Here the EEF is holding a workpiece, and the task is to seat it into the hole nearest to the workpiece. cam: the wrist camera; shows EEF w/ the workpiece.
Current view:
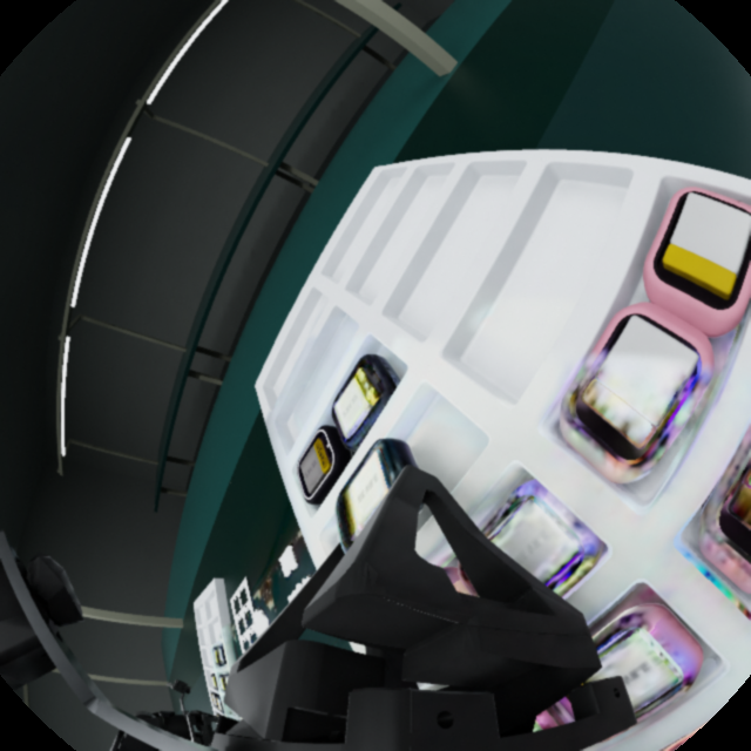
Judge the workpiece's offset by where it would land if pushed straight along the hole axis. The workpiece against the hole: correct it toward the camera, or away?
away

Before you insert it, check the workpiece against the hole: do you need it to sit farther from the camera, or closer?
Farther

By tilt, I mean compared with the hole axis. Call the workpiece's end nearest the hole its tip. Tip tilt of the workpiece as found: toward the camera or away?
As found, the tip is tilted 8.9° toward the camera.

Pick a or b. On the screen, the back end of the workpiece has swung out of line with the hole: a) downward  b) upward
b
